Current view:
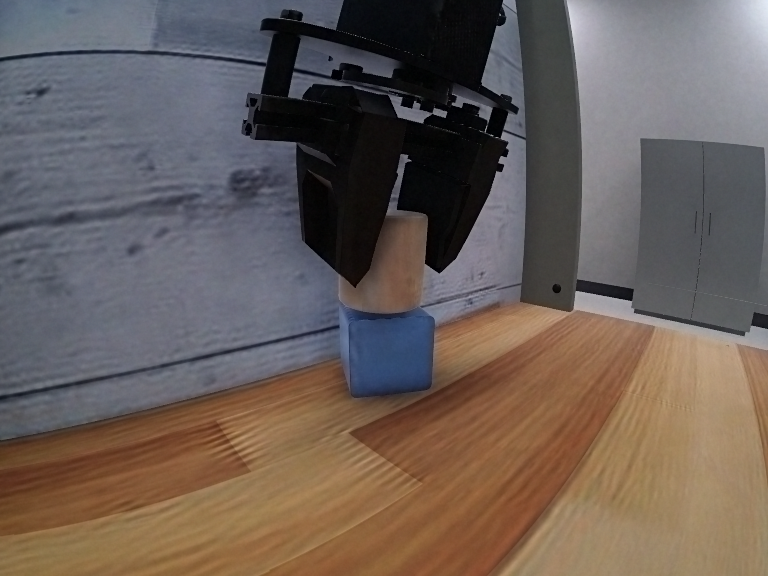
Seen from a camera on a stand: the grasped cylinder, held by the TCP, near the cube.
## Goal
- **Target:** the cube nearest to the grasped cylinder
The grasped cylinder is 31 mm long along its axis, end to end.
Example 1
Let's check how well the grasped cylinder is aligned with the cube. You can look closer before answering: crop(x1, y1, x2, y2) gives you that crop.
crop(310, 170, 490, 350)
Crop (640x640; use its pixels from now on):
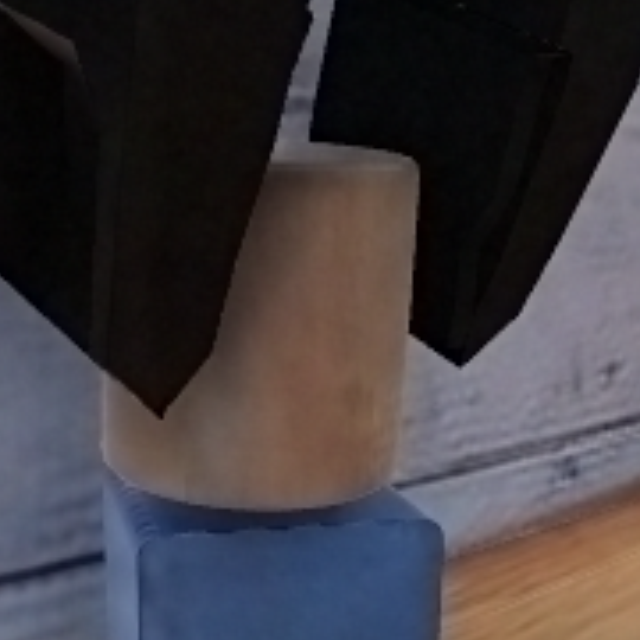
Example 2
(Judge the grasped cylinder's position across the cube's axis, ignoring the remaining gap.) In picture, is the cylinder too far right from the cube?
No
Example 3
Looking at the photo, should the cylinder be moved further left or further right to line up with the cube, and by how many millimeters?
Further right, 1.1 mm
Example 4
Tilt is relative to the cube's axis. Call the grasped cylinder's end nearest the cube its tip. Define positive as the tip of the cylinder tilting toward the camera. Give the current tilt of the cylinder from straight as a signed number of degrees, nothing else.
-4
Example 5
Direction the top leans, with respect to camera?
Toward the camera.
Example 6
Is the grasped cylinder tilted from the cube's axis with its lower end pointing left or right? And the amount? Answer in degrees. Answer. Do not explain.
2 deg left
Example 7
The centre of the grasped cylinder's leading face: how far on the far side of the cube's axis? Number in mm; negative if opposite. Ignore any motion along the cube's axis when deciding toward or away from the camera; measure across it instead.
-6.7
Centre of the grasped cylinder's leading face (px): [249, 463]
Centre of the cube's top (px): [260, 487]
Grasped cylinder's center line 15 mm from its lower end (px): [256, 312]
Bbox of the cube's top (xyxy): [104, 448, 443, 537]
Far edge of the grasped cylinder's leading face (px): [250, 421]
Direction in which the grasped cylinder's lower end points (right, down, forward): [-0.05, 0.96, 0.28]
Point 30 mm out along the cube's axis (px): [262, 195]
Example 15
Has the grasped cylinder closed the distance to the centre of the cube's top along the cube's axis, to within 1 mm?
No
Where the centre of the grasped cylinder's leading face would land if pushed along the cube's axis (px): [249, 505]
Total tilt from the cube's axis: 5 deg
